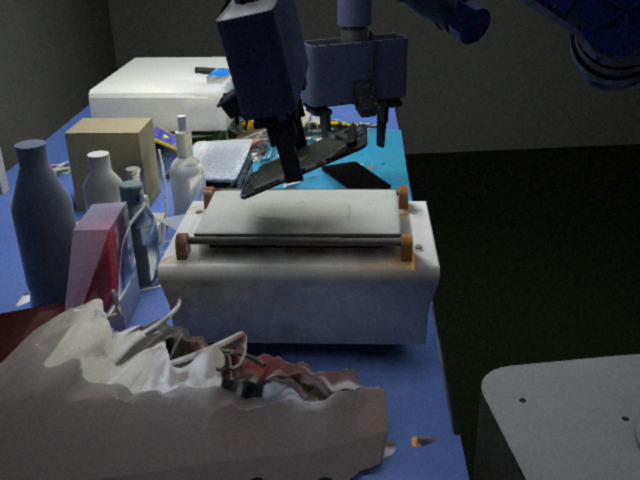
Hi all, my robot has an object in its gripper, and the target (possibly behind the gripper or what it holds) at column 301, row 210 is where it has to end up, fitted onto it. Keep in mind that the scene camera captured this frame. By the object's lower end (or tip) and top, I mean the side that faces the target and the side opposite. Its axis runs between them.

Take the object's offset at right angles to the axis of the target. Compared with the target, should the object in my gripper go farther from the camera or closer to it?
It should go farther from the camera.

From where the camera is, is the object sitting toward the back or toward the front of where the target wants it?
front

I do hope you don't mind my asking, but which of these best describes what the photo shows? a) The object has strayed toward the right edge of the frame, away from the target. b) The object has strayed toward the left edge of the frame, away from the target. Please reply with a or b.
a

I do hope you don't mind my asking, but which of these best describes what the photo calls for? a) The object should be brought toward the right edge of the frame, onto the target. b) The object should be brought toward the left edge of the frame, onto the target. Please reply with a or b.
b

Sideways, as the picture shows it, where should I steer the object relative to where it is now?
Further left

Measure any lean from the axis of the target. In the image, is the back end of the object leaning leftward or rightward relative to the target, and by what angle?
Leftward, 25°

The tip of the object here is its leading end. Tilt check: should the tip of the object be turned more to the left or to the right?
left

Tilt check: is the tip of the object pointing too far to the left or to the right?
right
